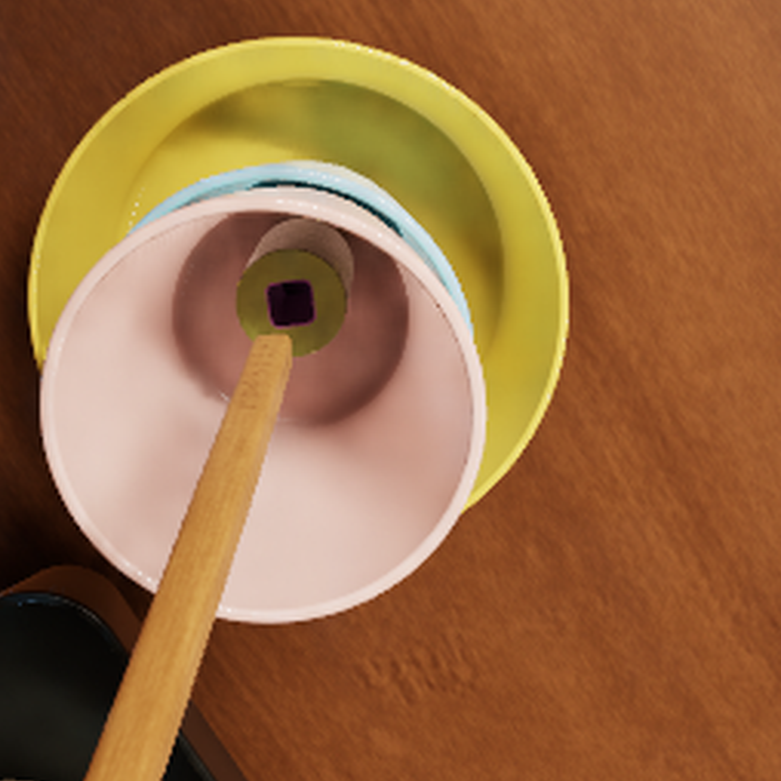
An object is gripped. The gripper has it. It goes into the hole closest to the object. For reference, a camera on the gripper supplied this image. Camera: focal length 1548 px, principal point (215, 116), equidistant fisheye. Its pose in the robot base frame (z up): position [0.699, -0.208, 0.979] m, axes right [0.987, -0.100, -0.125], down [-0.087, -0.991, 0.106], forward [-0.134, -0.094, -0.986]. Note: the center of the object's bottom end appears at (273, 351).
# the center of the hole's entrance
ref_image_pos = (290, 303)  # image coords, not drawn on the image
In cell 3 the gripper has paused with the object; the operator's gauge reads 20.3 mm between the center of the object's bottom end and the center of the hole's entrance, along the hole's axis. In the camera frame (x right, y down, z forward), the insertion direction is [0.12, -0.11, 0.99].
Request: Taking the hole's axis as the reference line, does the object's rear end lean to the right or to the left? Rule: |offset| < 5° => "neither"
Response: neither
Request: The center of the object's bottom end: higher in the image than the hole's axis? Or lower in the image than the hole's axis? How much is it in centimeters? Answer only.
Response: 0.45 cm lower
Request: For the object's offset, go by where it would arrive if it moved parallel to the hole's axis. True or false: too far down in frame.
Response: True
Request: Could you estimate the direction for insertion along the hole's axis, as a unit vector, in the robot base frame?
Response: [0.00, 0.00, -1.00]
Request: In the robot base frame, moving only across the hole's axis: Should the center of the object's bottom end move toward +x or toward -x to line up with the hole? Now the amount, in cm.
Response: 0.21 cm +x
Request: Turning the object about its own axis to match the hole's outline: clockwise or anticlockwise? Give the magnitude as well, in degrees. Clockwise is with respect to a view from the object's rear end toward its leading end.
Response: 5° anticlockwise
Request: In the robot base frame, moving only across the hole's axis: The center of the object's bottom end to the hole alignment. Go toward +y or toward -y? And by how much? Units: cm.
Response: 0.43 cm +y
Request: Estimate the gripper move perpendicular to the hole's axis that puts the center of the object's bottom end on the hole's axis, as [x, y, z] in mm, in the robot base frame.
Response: [2.1, 4.3, 0.0]
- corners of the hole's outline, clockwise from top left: (266, 285), (309, 279), (315, 322), (272, 327)
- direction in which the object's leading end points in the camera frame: [0.12, -0.11, 0.99]
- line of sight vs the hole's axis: 14°
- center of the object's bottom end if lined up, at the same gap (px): (282, 328)
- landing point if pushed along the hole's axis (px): (282, 325)
